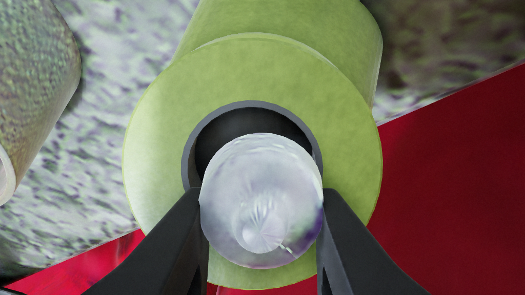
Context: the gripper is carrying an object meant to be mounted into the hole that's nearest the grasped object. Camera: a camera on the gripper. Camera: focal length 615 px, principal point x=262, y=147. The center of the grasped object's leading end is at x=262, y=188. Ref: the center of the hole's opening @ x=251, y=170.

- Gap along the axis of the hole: 12.3 mm
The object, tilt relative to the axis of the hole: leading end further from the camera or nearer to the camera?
Nearer
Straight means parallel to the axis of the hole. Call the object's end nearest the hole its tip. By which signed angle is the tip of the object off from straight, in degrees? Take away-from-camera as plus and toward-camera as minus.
-3.1°
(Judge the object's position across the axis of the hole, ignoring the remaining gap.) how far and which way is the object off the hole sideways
2.4 mm right
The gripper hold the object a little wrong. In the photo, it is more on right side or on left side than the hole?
Right side
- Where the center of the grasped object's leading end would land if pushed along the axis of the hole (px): x=263, y=171
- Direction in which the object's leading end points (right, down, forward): [0.02, -0.28, 0.96]
